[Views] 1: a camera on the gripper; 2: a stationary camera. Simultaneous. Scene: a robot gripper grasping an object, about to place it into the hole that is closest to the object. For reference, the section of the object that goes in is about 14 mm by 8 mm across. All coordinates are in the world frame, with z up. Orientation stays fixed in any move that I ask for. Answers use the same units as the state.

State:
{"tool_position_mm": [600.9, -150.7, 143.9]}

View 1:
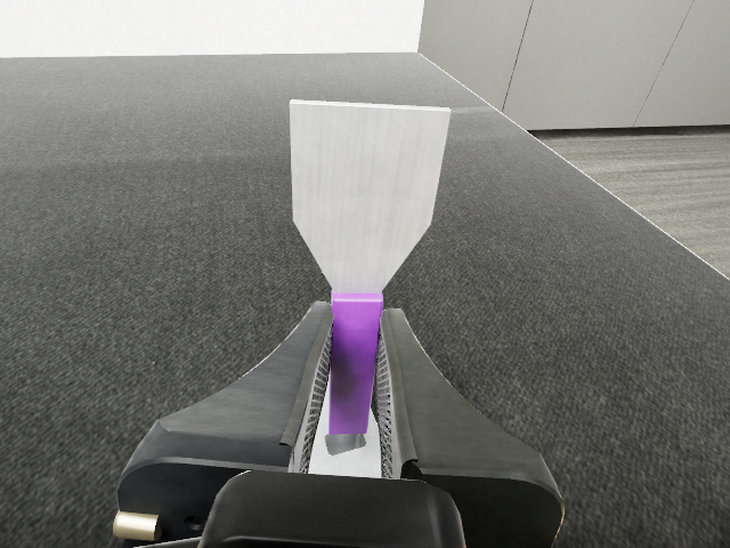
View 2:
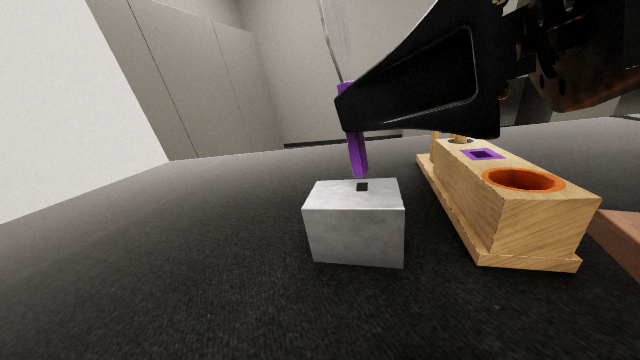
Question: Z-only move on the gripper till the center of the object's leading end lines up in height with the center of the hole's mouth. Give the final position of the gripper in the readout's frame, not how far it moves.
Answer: [600.9, -150.7, 133.1]
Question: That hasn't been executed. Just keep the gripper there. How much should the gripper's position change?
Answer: [0.0, 0.0, 0.0]
